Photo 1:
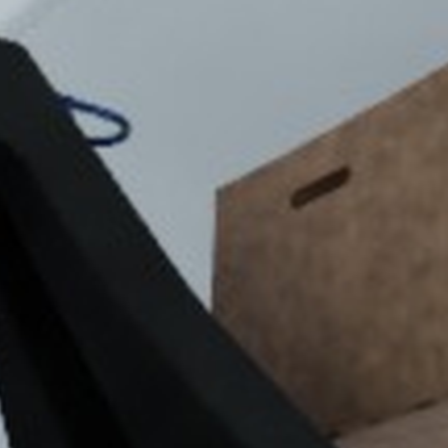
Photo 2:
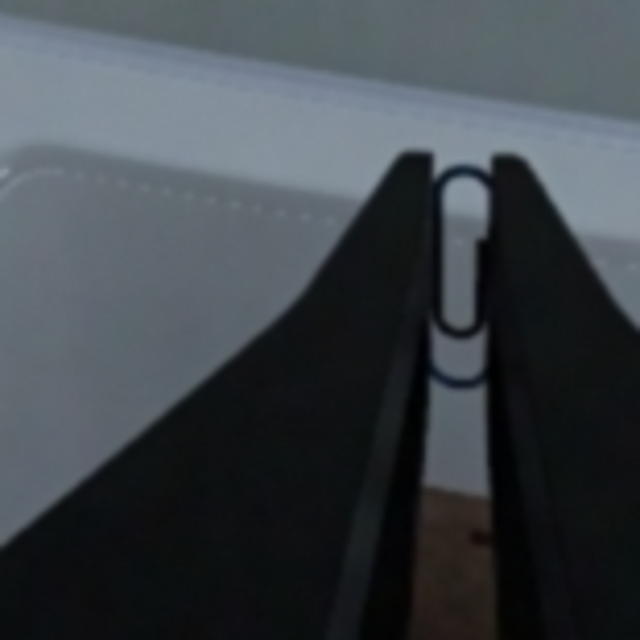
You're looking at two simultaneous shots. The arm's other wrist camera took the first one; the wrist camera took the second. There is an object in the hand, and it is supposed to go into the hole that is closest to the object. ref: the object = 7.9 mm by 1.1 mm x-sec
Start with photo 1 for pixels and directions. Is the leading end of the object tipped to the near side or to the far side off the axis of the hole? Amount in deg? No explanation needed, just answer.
6.4° to the near side
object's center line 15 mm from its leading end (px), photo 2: [459, 276]
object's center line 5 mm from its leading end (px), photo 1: [86, 124]
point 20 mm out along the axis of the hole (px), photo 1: [188, 120]
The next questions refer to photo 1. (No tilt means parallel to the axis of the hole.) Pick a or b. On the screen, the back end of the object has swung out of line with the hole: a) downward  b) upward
a
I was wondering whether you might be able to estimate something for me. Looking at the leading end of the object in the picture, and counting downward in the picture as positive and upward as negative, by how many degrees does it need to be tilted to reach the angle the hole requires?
+7.9°
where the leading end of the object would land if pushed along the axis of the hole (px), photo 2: [425, 514]
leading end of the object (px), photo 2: [458, 387]
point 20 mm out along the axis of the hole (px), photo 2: [547, 420]
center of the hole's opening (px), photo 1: [320, 187]
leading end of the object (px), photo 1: [126, 137]
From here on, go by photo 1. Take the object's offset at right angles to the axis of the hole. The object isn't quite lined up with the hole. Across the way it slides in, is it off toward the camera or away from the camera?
away
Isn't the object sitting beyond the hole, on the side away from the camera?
Yes
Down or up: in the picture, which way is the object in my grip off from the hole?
down
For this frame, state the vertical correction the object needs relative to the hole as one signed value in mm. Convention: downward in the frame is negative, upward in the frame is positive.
+5 mm
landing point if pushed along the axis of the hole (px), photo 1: [258, 202]
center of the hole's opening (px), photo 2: [507, 543]
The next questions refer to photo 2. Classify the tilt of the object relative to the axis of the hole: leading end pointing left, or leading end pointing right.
right
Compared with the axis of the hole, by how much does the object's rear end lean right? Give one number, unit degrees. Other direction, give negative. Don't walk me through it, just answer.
-9.6
